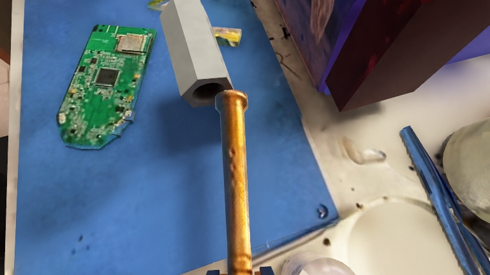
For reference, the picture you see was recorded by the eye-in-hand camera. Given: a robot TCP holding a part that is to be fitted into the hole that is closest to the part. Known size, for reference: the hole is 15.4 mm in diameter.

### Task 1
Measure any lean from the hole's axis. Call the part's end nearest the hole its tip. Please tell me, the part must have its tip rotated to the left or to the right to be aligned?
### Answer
To the left.
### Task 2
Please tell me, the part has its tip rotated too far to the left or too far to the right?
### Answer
Too far to the right.
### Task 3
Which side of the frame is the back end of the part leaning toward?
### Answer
Left
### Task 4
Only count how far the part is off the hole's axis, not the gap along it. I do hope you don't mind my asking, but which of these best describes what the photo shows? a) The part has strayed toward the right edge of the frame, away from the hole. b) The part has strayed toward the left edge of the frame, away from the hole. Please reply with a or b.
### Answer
a
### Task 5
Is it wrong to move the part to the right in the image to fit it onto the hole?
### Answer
Yes
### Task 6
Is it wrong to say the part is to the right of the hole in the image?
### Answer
No
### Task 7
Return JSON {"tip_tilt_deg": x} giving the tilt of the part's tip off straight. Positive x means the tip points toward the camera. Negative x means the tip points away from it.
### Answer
{"tip_tilt_deg": 5}
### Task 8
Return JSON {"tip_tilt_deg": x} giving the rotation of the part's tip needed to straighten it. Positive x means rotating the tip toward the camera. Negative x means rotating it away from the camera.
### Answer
{"tip_tilt_deg": -5}
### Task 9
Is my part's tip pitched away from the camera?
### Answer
No.
